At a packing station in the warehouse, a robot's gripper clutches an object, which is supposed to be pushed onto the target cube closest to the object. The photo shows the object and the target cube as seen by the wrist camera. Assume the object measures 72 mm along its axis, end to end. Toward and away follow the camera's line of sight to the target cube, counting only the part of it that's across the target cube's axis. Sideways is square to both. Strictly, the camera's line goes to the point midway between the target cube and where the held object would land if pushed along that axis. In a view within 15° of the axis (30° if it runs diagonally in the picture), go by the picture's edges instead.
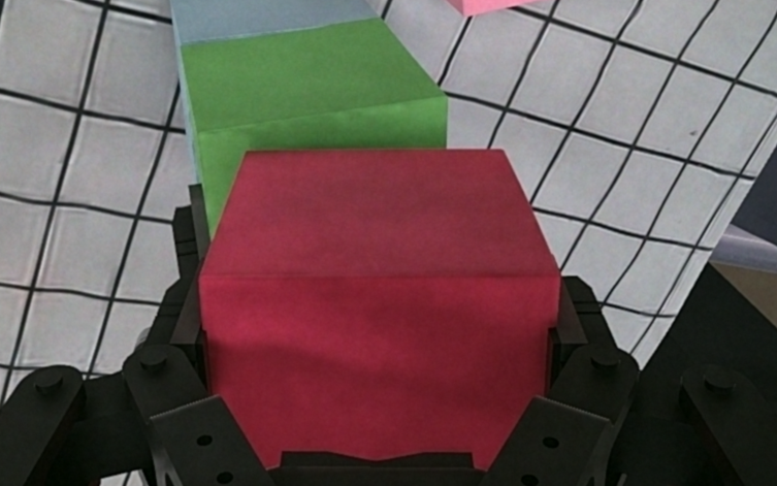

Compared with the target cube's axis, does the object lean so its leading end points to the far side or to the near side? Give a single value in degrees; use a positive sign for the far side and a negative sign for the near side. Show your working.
Leading end at [374, 264]
50 mm back along its center line: [375, 365]
If it were straight, that would be at [431, 388]
The difference has a component of 35.6 px to the near side
At about 3.06 px/mm, that's 35.6 / 3.06 = 11.6 mm
Its back end leans asin(11.6 / 50) = 13° that way, so its leading end points to the far side
Answer: 13
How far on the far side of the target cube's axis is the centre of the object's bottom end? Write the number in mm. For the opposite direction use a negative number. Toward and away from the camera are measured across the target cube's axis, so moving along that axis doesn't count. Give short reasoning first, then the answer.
Leading end at [374, 264], target cube at [332, 218]
Gap along the axis ≈ 16.4 mm
Pushed straight on, it lands at [360, 232]
Its miss has a component of 23.9 px to the far side
Scale that way ≈ 2.7 px/mm
Offset = 23.9 / 2.7 = 8.9 mm
Answer: 8.9
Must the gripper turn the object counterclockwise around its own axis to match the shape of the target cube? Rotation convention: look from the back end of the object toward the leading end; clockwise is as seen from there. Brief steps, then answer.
Across its leading end, its midline runs from [252, 264] to [499, 264]
Matched to the target cube, that would run from [252, 268] to [499, 260]
So it's rolled about 2° clockwise
Answer: yes
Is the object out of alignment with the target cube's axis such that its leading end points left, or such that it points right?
right
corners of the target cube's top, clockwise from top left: [196, 133], [450, 95], [446, 290], [224, 331]
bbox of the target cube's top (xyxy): [196, 95, 450, 331]
